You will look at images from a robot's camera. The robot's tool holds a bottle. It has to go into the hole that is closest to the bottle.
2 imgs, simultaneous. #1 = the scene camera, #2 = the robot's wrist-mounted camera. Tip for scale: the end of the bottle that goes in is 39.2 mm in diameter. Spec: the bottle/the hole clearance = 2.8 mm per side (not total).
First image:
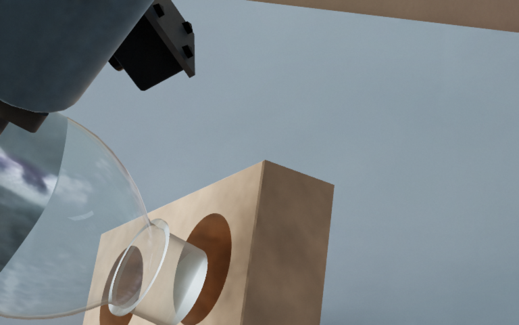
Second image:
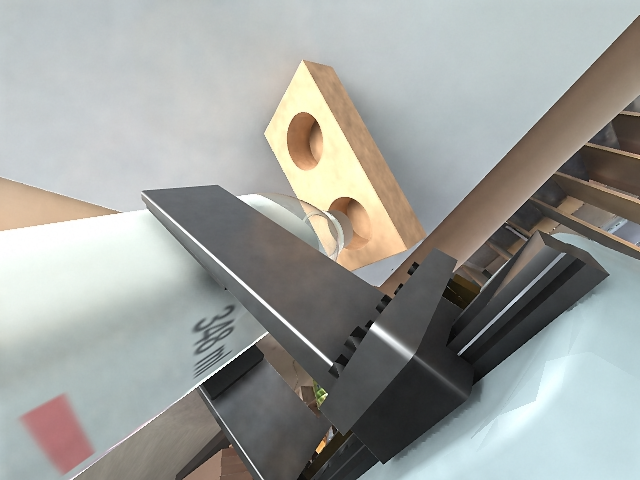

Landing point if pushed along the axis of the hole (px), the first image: [196, 292]
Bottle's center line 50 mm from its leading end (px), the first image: [68, 231]
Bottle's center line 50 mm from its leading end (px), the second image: [294, 247]
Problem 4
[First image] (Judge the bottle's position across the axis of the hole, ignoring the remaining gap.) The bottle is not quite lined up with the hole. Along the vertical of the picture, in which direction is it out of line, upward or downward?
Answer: Downward
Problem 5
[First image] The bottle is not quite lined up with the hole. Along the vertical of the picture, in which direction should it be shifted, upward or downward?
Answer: Upward
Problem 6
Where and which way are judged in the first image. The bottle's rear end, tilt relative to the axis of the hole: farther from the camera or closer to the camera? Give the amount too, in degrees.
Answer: Farther, 2°
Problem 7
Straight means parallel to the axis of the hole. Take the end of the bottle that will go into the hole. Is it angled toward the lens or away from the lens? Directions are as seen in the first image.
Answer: Toward the lens
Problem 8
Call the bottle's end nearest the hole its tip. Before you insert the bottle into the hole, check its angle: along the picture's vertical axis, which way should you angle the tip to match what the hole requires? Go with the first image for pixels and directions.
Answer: Up
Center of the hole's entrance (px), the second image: [347, 224]
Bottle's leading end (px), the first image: [182, 288]
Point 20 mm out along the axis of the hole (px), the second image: [330, 231]
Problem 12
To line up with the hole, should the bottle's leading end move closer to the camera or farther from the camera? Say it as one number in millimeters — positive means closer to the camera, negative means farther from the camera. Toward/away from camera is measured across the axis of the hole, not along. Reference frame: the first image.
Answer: -1.4
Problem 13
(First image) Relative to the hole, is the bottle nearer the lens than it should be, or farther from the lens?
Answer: Nearer
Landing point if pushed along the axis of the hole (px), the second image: [340, 227]
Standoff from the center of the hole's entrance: 6.0 mm
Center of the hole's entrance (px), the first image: [201, 268]
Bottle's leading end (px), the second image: [335, 229]
